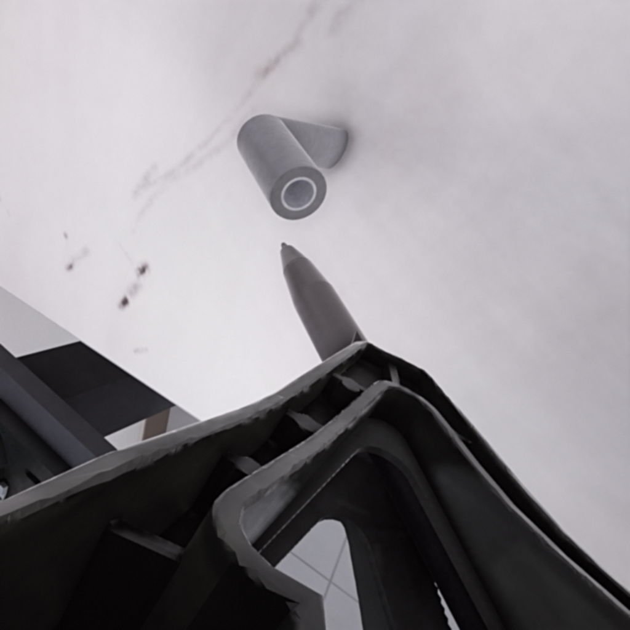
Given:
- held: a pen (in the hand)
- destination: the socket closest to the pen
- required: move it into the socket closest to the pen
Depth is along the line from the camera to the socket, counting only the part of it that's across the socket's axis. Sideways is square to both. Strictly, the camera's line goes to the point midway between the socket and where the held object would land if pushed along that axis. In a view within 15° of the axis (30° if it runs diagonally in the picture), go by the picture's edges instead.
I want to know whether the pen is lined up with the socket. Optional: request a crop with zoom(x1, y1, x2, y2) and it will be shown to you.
zoom(150, 110, 360, 320)
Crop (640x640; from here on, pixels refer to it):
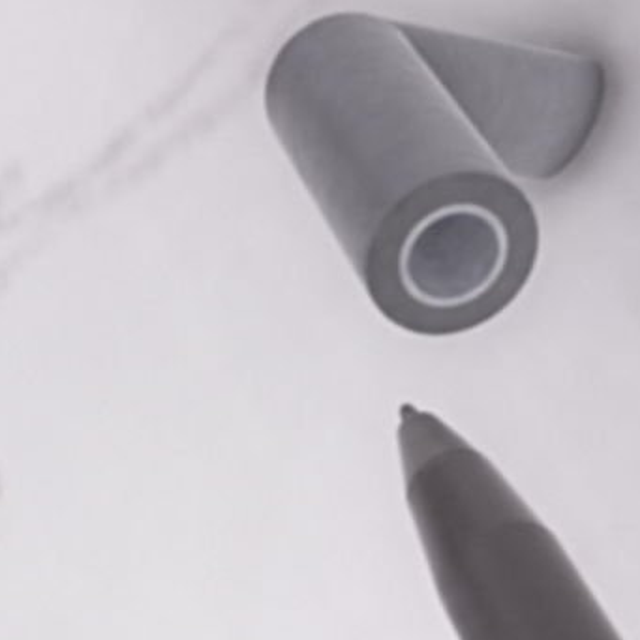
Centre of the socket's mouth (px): (453, 256)
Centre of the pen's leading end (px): (404, 407)
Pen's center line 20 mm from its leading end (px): (492, 559)
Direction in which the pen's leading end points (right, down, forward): [-0.34, -0.61, 0.71]
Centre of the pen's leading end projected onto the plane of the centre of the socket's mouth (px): (344, 300)
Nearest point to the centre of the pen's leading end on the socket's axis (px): (522, 358)

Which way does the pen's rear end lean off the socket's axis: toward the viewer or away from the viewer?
Toward
